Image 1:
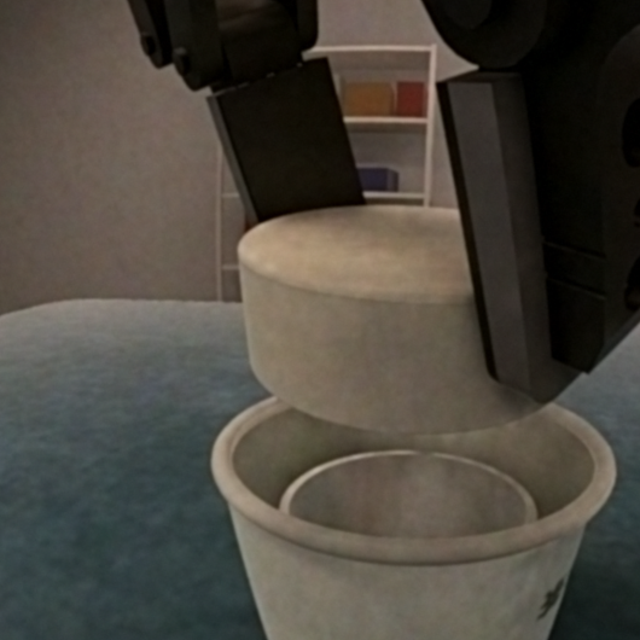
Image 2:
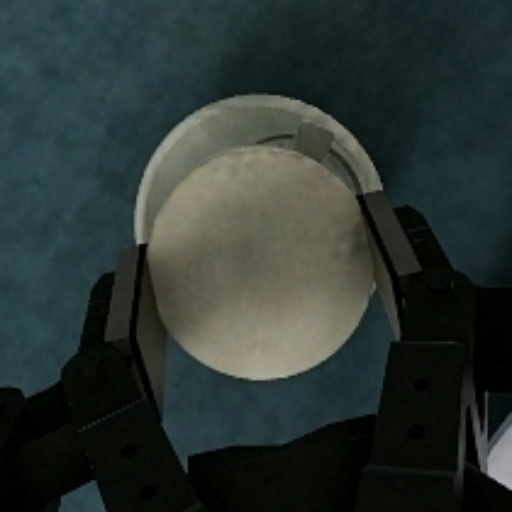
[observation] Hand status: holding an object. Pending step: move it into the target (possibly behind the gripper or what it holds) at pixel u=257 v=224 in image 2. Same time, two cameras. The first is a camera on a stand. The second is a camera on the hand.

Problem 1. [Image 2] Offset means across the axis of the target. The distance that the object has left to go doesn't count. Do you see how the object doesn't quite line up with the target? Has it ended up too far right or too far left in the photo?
It's ended up too far right.
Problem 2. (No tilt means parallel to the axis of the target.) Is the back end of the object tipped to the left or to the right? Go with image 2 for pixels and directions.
right
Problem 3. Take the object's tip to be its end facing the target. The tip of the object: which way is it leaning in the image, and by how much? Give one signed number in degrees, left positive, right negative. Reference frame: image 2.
9.6°
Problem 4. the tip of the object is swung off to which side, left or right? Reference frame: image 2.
left
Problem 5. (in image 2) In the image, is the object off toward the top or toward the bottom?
Bottom
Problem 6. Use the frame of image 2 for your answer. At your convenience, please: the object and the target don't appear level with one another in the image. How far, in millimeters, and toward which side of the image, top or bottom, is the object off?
Toward the bottom, 3 mm
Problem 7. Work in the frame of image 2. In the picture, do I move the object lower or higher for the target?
Move it higher in the picture.
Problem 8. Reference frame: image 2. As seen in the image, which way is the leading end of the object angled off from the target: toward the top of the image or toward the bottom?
top
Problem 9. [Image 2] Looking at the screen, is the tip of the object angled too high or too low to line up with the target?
Too high
